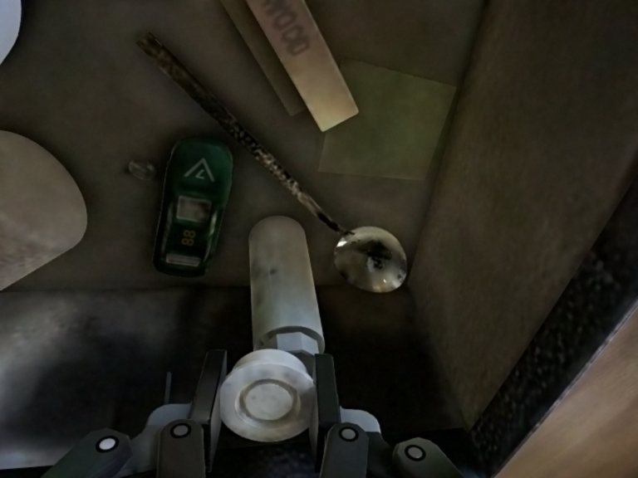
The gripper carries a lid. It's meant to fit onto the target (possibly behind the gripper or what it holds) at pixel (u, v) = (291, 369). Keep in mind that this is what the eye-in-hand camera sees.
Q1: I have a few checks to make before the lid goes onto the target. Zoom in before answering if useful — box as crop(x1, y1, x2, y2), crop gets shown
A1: crop(170, 270, 360, 460)
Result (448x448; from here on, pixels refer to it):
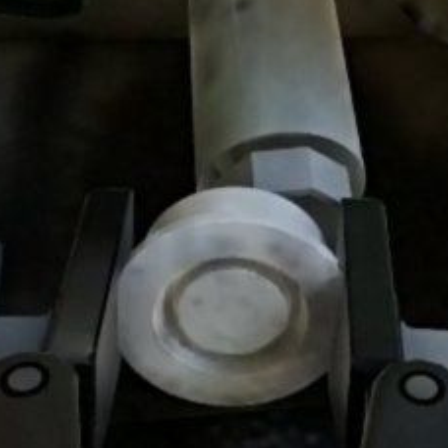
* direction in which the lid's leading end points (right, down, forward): [-0.04, -0.43, 0.90]
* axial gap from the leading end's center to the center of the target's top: 6 mm
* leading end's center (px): [235, 260]
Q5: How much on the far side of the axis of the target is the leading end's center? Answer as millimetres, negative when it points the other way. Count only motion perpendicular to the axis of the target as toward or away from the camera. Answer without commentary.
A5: -3
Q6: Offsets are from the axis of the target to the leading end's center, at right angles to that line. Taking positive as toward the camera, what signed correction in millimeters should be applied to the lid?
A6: -3 mm
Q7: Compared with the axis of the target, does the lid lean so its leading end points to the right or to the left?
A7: right
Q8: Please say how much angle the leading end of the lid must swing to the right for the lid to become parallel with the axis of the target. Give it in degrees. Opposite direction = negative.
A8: -5
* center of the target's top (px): [286, 234]
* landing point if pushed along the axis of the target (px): [233, 228]
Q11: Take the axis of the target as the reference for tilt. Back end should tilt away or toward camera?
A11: away
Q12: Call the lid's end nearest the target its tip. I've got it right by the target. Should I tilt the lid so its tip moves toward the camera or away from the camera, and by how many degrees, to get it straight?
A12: Tip toward the camera, 14°
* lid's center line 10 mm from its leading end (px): [232, 307]
